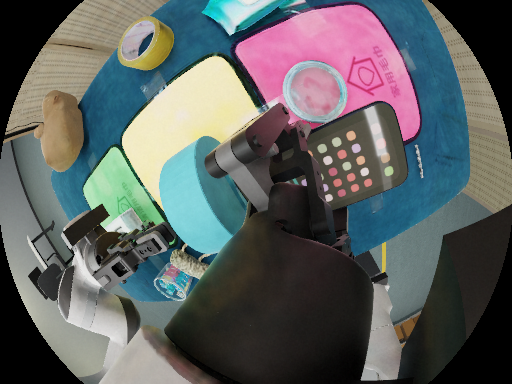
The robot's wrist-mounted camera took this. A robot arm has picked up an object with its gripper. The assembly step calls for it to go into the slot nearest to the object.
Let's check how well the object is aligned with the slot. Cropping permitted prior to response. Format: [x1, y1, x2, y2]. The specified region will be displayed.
[150, 50, 450, 350]
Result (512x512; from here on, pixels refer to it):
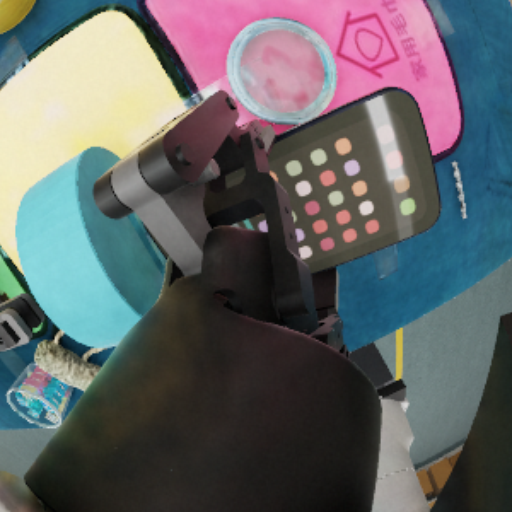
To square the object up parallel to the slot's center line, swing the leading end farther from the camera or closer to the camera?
Closer
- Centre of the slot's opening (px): [140, 232]
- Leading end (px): [170, 261]
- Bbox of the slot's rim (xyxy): [106, 175, 171, 287]
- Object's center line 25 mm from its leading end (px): [202, 249]
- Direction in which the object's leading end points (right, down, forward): [-0.80, 0.35, 0.49]
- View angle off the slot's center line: 69 degrees
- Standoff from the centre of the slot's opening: 12.0 mm
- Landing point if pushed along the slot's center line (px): [155, 268]
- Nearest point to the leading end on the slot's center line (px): [155, 225]
